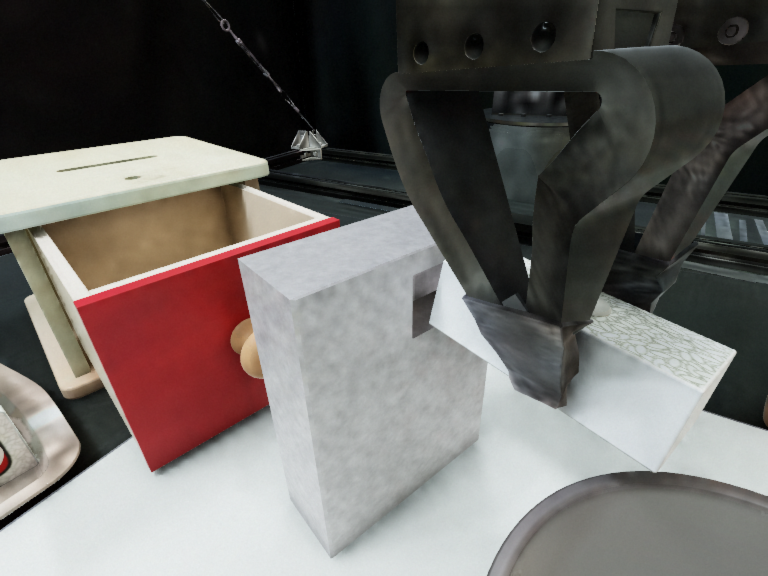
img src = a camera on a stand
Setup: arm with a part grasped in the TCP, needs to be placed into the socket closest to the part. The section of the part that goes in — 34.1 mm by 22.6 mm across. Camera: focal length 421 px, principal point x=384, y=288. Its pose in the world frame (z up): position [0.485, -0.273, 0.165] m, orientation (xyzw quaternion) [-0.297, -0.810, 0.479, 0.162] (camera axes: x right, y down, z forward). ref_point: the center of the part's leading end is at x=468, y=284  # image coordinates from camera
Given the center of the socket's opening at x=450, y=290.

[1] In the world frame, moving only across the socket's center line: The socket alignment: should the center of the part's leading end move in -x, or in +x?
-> +x
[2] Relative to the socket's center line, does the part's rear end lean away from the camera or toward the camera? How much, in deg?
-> away, 2°
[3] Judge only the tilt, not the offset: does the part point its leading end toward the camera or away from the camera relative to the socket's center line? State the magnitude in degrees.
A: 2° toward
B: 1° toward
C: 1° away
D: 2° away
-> A
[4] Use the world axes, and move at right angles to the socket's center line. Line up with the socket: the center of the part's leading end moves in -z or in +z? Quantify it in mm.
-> 0 mm
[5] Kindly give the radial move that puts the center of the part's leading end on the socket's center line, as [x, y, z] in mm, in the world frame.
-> [7.5, 0.0, 0.2]
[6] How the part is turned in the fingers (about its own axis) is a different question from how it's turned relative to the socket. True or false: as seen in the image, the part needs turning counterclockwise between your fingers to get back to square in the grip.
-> True
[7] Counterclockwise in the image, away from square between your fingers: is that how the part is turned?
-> No
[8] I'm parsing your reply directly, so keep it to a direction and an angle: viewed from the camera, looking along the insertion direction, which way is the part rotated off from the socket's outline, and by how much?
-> clockwise 12°
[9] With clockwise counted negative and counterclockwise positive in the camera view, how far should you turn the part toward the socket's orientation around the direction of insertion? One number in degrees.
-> +12°
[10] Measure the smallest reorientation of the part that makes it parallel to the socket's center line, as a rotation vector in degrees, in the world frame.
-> [3, 0, 0]
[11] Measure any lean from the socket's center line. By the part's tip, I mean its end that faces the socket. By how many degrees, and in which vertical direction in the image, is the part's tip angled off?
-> 2° up
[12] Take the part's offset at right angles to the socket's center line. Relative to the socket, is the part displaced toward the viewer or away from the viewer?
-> Away from the viewer
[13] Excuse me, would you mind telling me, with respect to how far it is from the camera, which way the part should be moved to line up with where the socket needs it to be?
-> Nearer the camera
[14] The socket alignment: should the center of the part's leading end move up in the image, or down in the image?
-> down
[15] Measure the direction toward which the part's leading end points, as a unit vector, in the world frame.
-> [0.00, -1.00, 0.05]
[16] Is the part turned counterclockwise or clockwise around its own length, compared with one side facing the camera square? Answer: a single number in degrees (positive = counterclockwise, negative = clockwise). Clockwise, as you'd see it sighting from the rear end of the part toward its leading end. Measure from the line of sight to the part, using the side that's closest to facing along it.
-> +25
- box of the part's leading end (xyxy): [427, 249, 505, 323]
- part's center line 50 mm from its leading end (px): x=613, y=360
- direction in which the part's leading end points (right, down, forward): [-0.64, -0.41, 0.65]
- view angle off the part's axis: 59°
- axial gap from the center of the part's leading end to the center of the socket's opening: 1 mm
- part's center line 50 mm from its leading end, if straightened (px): x=616, y=353
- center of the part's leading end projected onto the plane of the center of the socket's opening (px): x=465, y=283
